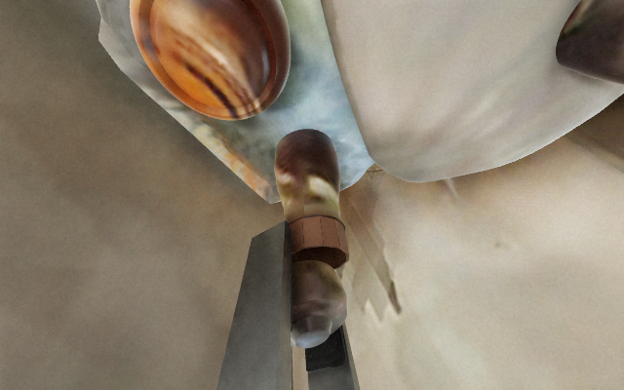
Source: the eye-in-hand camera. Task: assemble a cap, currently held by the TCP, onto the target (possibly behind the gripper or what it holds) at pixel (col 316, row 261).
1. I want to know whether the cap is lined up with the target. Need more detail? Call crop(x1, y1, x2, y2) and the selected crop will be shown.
crop(200, 200, 370, 370)
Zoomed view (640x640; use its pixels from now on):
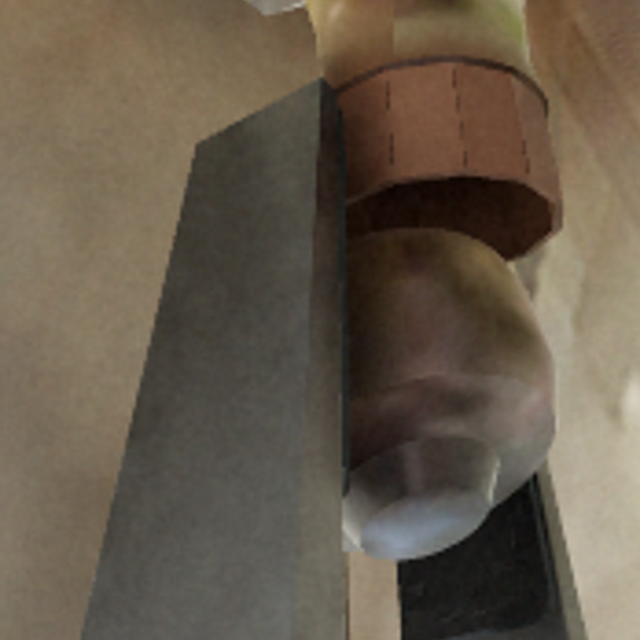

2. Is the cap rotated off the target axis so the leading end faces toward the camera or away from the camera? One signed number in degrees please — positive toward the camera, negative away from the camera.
-16

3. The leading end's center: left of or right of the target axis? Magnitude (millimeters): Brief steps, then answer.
Leading end at [381, 327], target at [441, 231]
Gap along the axis ≈ 10.7 mm
Pushed straight on, it lands at [377, 255]
Its miss has a component of 65.2 px left
Scale that way ≈ 6.68 px/mm
Offset = 65.2 / 6.68 = 9.8 mm
=> left, 9.8 mm

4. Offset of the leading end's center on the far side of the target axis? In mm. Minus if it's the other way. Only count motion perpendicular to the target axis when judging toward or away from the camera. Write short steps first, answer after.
Leading end at [381, 327], target at [441, 231]
Gap along the axis ≈ 10.7 mm
Pushed straight on, it lands at [377, 255]
Its miss has a component of 18.6 px away from the camera
Scale that way ≈ 2.77 px/mm
Offset = 18.6 / 2.77 = 6.7 mm
=> 6.7

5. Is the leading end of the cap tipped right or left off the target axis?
left

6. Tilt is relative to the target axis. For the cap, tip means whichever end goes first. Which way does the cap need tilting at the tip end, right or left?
Right

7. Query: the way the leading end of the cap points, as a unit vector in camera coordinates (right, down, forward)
[-0.24, -0.51, 0.83]

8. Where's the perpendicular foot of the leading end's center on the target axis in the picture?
[449, 304]
